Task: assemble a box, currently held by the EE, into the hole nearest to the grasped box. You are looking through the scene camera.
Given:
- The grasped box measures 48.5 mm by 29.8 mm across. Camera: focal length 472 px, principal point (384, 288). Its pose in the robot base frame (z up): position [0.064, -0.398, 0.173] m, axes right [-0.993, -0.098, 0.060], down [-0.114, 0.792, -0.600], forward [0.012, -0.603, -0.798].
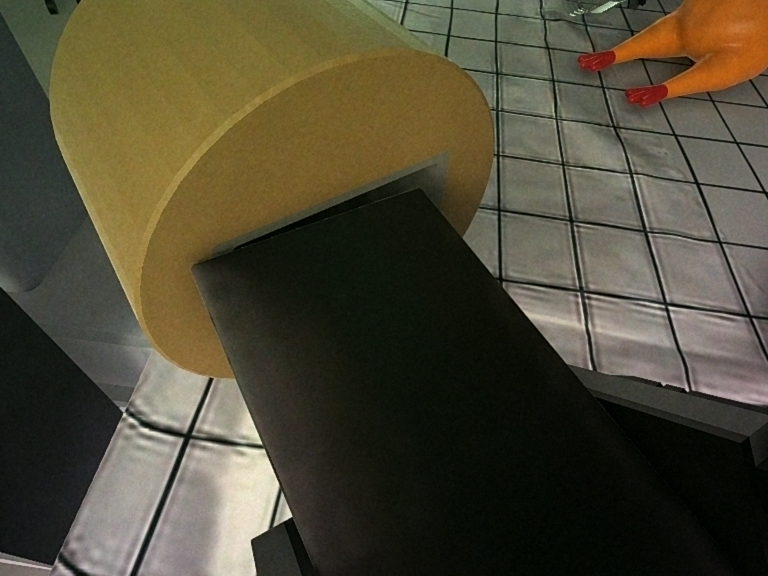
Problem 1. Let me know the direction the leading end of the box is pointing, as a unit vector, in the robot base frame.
[0.57, -0.82, 0.01]
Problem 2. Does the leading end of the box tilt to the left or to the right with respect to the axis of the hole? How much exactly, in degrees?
right, 5°
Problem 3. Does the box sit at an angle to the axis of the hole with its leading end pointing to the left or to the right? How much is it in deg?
right, 5°
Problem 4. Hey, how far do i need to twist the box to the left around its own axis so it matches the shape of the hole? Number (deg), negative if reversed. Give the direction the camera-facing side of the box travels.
-1
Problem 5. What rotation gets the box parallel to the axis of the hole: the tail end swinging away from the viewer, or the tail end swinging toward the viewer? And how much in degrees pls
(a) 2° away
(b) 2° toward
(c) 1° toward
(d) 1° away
a
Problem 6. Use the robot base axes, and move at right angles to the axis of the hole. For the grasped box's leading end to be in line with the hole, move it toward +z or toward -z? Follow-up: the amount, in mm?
-z, 3 mm
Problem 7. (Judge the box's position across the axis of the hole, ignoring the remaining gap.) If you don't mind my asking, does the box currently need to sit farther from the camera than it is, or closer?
farther
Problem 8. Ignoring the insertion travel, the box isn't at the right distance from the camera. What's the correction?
Move it farther from the camera.
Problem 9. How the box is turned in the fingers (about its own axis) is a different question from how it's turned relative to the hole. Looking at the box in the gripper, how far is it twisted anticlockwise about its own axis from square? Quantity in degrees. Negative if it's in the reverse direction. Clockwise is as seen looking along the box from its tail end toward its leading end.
1
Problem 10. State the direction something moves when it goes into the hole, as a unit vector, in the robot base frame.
[0.65, -0.76, 0.00]
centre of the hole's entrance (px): (345, 250)
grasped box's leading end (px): (319, 267)
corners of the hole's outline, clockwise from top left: (231, 248), (439, 161), (422, 252), (257, 335)
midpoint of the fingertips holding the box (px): (452, 501)
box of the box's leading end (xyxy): [187, 182, 421, 346]
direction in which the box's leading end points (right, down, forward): [-0.48, -0.72, 0.50]
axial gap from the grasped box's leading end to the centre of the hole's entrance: 3 mm
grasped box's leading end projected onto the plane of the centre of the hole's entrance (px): (312, 258)
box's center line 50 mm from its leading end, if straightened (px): (469, 463)
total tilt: 6°
